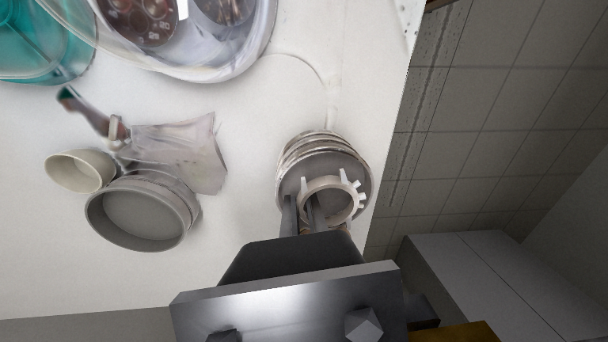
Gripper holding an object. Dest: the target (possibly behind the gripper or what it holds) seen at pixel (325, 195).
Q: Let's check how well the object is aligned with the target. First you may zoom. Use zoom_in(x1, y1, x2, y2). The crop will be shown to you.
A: zoom_in(260, 100, 440, 280)
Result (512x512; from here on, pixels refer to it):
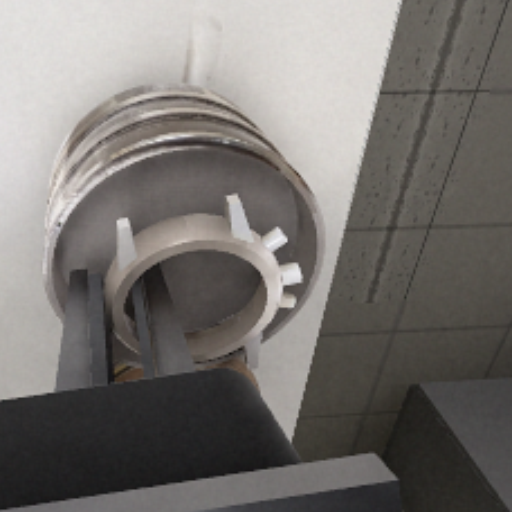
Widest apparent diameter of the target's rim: 269 px
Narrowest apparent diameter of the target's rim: 212 px
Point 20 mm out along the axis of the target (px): (203, 329)
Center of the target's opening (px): (186, 270)
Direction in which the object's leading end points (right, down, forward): [-0.08, -0.55, 0.83]

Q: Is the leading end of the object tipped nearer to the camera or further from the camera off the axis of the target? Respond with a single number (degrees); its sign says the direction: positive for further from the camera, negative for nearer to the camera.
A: -4

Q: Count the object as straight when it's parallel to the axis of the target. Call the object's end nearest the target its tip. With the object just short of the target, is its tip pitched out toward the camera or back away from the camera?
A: Out toward the camera
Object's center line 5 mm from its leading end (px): (192, 294)
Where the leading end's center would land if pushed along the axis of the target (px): (186, 272)
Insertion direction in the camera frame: [-0.08, -0.49, 0.87]
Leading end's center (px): (188, 280)
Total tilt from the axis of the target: 4°
